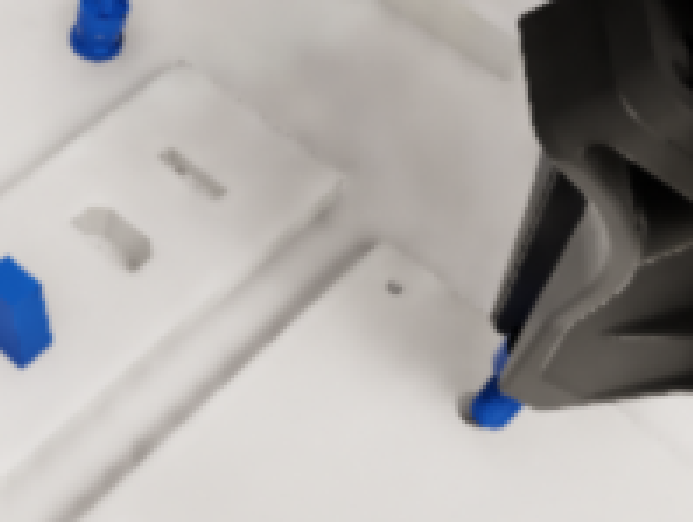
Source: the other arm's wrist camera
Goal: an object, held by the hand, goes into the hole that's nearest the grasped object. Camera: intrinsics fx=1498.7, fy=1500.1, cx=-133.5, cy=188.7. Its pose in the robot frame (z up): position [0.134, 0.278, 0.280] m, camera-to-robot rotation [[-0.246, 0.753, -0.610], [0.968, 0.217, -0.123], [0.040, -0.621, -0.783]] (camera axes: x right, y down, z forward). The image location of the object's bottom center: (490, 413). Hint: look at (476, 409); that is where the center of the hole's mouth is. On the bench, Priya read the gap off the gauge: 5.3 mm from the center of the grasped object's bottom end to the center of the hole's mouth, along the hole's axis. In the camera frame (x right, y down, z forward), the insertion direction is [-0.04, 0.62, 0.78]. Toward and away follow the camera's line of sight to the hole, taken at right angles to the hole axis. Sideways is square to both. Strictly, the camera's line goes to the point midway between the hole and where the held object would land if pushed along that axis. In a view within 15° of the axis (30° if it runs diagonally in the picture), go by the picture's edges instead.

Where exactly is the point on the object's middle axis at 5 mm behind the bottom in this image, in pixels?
(498, 402)
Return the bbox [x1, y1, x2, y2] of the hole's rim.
[456, 391, 497, 427]
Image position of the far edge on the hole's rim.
(486, 396)
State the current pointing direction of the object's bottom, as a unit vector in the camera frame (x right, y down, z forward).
[0.01, 0.54, 0.84]
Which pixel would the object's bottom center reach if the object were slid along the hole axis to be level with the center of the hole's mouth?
(480, 426)
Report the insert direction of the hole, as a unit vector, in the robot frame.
[0.00, 0.00, -1.00]
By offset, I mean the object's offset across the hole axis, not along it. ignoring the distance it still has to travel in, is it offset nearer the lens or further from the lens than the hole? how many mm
nearer the lens, 3 mm
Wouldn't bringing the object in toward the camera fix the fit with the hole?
No
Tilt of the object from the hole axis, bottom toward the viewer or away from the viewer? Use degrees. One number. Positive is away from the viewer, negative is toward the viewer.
6
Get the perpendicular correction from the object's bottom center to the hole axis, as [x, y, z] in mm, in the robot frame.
[-3.8, -0.8, 0.0]
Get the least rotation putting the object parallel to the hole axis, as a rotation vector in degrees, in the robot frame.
[-2, -6, 0]
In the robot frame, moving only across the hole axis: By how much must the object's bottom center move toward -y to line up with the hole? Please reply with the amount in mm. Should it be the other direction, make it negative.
1
